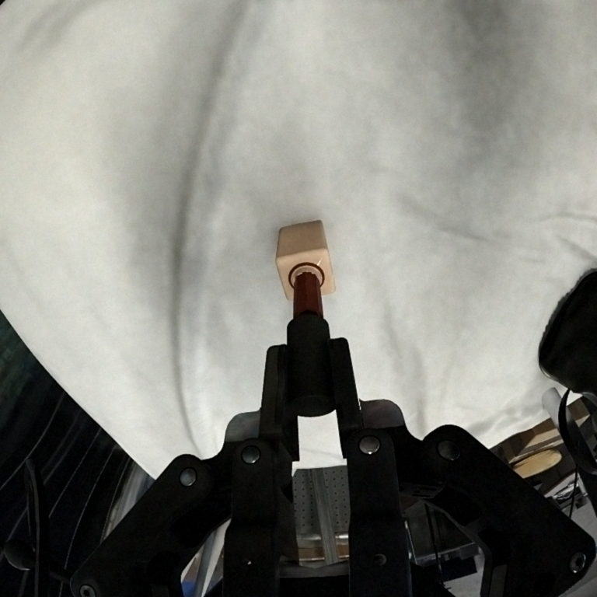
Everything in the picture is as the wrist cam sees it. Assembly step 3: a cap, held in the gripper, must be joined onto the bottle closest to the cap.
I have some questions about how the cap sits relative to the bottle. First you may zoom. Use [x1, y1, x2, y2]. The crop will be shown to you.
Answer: [210, 280, 390, 460]
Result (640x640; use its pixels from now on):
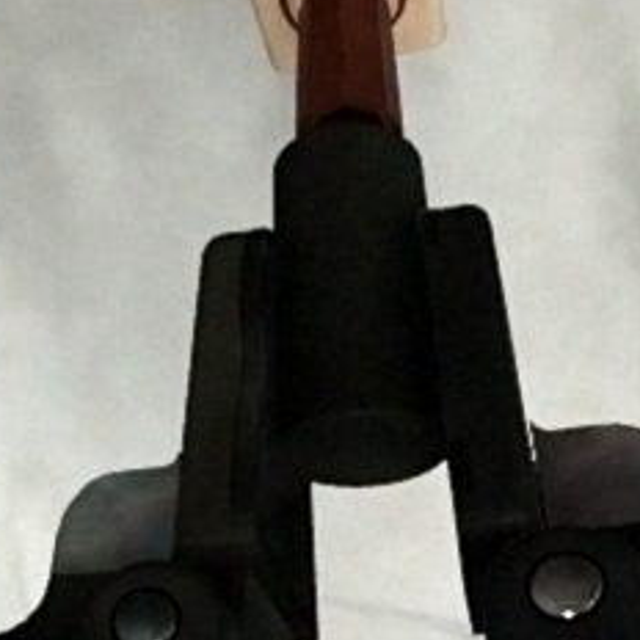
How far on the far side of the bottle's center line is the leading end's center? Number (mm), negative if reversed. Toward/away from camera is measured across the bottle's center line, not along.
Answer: -0.6
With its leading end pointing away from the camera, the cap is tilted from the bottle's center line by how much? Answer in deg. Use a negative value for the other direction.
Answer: -9
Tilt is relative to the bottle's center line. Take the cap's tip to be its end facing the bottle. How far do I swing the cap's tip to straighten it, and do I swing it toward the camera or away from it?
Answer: 9°, away from the camera
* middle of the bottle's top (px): (349, 139)
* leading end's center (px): (347, 171)
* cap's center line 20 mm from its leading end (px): (357, 322)
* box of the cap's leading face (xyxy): [272, 120, 422, 217]
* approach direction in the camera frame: [0.00, -0.58, 0.82]
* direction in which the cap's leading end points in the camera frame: [-0.03, -0.69, 0.72]
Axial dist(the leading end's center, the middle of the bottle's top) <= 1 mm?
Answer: no
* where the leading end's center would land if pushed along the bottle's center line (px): (346, 135)
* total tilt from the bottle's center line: 9°
